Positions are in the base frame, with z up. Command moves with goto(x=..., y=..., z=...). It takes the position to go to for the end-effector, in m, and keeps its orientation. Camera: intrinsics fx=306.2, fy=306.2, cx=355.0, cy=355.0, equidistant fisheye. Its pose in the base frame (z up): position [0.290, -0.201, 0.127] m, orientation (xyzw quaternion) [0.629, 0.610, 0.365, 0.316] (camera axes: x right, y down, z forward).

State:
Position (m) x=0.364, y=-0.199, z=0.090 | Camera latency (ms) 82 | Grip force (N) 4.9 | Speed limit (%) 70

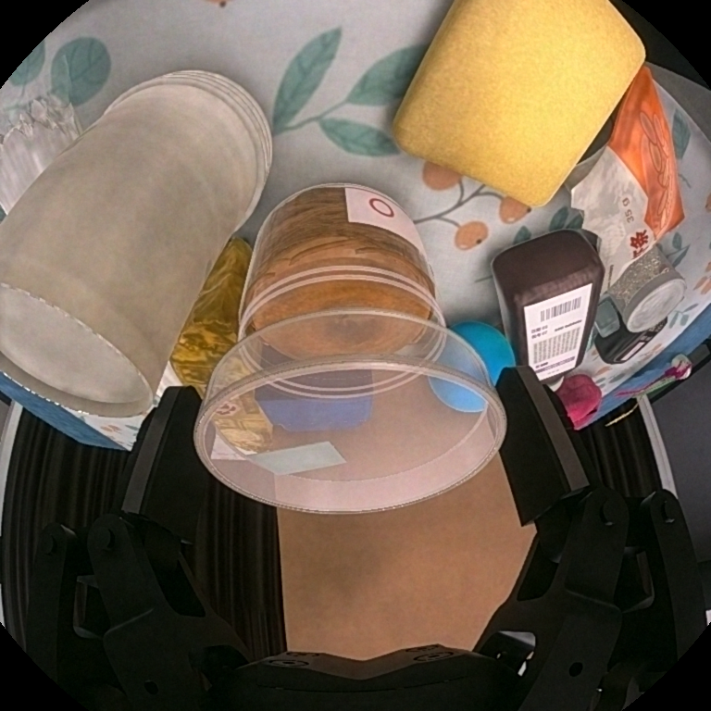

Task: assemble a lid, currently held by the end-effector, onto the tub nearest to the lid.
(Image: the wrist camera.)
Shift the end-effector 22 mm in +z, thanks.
goto(x=0.364, y=-0.199, z=0.112)
